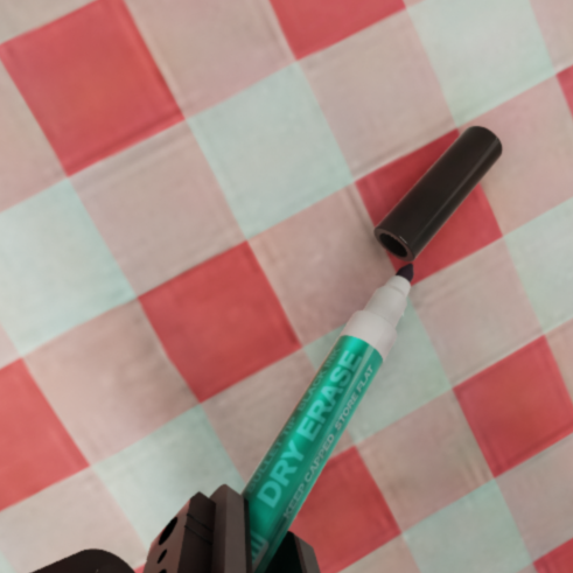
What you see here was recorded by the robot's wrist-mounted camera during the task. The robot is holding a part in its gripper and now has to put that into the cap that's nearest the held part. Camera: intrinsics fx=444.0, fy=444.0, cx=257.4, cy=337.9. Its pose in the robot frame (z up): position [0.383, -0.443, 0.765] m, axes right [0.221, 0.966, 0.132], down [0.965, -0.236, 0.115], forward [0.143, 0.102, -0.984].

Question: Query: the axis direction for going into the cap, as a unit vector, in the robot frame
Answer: [-0.58, 0.82, 0.00]
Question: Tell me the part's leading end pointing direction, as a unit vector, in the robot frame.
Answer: [-0.57, 0.74, -0.36]
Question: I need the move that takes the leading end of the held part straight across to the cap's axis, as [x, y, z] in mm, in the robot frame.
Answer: [-6.8, -4.8, -1.7]
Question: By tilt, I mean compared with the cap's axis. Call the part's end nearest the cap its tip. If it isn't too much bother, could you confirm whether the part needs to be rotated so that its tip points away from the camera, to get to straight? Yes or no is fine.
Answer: No
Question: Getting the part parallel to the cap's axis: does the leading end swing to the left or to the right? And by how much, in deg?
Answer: 8 degrees right
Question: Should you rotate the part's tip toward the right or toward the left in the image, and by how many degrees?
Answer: Toward the right, 8°
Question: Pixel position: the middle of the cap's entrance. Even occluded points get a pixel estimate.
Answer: (393, 245)
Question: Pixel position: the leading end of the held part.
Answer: (411, 264)
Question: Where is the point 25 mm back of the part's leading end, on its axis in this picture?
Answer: (376, 322)
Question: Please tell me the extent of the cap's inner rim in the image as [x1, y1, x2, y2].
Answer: [379, 233, 406, 256]
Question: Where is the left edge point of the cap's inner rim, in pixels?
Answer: (379, 234)
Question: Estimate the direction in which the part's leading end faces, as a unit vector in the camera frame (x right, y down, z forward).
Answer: [0.54, -0.76, 0.35]
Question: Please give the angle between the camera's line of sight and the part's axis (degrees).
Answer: 52
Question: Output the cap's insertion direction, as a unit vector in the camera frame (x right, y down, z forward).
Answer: [0.66, -0.75, 0.00]
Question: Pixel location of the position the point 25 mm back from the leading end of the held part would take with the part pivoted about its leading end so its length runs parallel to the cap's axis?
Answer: (360, 322)
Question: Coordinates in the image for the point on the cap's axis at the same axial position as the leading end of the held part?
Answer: (391, 247)
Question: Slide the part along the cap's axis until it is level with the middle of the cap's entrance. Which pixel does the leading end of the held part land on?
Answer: (413, 262)
